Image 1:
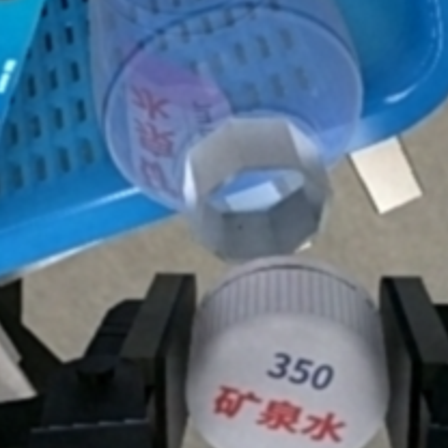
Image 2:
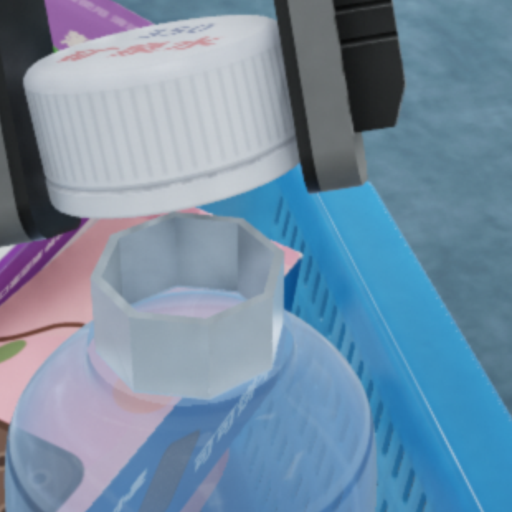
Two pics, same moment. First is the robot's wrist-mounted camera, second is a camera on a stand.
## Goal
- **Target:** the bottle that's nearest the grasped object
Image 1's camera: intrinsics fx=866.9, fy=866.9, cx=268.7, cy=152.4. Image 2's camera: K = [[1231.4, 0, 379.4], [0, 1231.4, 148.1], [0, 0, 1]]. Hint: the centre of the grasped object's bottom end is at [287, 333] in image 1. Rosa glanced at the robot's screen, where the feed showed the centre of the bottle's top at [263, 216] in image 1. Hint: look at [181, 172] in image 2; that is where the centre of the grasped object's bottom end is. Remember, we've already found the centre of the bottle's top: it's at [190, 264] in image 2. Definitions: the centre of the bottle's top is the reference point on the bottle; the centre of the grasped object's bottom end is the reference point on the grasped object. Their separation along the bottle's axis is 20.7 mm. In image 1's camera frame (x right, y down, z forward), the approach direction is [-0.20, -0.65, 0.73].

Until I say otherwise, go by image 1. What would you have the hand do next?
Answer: Tilt the grasped object's rear end 9° to the right and 17° away from the viewer, pivoting on its leading end. Shift the grasped object 2 mm to the right and 8 mm toward the viewer. Then slide it straight on.
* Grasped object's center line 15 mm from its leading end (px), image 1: [287, 393]
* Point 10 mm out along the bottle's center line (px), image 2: [188, 205]
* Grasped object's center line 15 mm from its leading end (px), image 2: [156, 58]
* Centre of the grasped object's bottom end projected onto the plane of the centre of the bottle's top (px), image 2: [184, 301]
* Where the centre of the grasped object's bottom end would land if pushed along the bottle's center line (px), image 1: [263, 247]
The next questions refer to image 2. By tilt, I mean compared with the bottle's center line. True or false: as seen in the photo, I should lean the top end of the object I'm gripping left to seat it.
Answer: False
